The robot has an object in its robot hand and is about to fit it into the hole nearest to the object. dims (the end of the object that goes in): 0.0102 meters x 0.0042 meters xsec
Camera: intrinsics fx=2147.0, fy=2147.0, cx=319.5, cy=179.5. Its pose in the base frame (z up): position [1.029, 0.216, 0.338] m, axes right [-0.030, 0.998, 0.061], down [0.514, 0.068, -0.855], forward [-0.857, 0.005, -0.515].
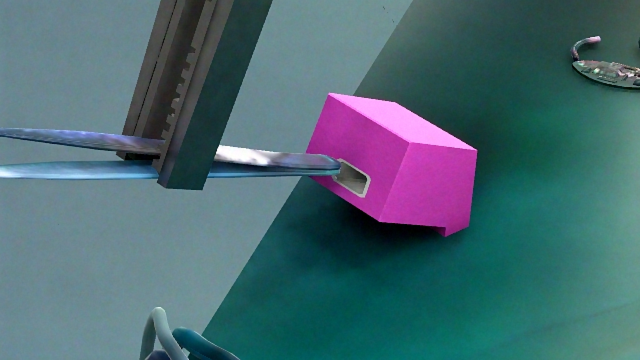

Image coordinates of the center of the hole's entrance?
x=351, y=177

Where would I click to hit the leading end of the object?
x=334, y=164

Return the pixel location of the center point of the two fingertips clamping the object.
x=160, y=168

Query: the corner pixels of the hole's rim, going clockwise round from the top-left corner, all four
x=340, y=160, x=368, y=177, x=361, y=195, x=333, y=178

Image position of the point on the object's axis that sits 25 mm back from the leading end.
x=268, y=162

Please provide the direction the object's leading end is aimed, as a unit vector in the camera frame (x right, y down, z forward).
[0.69, 0.02, 0.72]

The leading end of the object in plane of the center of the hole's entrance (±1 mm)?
No

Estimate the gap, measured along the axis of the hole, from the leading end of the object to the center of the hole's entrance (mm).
3.9

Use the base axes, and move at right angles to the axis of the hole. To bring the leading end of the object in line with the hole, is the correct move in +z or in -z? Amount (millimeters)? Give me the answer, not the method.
1.7 mm -z

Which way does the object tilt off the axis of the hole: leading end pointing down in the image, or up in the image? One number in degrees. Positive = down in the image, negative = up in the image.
-3

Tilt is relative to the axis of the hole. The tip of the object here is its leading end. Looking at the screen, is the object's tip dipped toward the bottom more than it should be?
No

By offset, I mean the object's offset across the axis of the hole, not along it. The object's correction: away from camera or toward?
Toward the camera.

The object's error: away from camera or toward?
Away from the camera.

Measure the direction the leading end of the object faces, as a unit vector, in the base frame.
[-0.63, 0.70, -0.34]

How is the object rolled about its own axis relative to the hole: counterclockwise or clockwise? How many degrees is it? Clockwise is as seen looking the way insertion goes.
3° counterclockwise

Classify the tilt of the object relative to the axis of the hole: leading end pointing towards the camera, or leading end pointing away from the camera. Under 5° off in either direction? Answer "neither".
neither

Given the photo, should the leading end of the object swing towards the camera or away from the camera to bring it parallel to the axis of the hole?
Away

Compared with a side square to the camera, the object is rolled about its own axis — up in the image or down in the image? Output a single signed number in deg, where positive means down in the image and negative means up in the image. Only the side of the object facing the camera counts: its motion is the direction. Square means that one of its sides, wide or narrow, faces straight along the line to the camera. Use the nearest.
21

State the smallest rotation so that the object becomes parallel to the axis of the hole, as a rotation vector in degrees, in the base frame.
[-3, -2, 1]

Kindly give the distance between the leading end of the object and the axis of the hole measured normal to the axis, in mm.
4.3
